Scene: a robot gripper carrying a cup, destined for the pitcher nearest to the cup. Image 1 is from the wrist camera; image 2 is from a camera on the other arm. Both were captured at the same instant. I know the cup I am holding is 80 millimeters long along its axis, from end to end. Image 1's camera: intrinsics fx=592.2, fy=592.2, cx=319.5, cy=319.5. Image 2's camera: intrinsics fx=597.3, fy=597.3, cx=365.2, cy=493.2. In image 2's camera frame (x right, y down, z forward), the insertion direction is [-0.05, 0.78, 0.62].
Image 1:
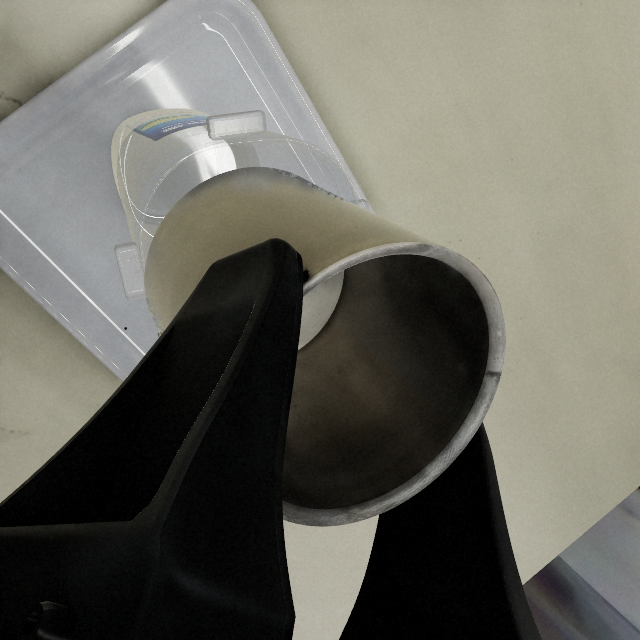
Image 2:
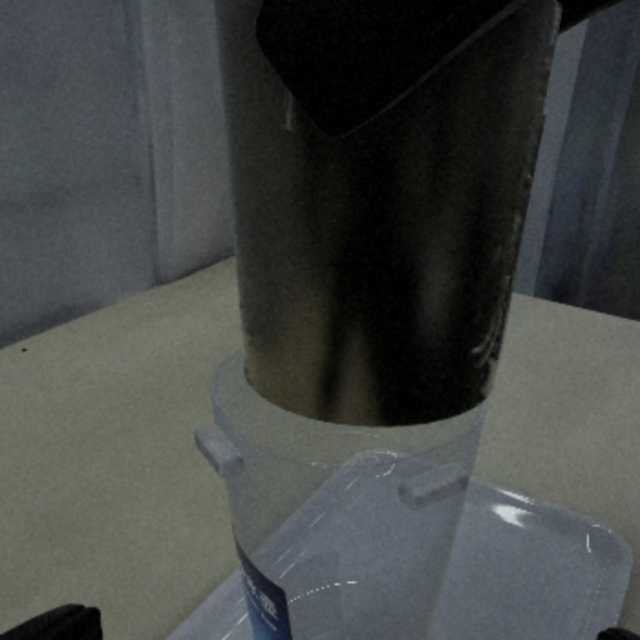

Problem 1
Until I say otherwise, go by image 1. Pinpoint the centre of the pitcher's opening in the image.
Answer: (261, 254)
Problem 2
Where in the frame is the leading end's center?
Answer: (252, 274)
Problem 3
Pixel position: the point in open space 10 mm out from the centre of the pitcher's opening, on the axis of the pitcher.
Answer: (270, 263)
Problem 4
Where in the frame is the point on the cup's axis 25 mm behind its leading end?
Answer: (282, 302)
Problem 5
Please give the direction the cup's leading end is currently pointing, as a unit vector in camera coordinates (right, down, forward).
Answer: [-0.44, -0.40, 0.80]
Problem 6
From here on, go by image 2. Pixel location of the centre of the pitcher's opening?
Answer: (347, 384)
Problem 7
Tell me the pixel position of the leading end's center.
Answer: (370, 369)
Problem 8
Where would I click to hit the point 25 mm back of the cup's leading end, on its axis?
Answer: (374, 278)
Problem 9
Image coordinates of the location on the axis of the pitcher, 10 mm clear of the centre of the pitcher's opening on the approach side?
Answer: (348, 352)
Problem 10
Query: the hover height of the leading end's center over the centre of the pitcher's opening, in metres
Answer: 0.0064
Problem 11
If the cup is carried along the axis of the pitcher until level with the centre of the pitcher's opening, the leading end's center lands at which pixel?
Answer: (368, 389)
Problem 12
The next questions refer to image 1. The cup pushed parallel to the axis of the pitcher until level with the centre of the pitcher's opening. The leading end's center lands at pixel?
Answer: (246, 268)
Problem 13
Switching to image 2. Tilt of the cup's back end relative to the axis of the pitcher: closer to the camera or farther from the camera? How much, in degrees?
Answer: 4° farther
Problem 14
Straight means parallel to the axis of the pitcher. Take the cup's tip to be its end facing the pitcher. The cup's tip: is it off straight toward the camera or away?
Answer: Toward, by 4°.
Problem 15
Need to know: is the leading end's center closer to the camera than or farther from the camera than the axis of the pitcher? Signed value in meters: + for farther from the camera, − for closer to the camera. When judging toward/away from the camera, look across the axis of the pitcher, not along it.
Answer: -0.0024
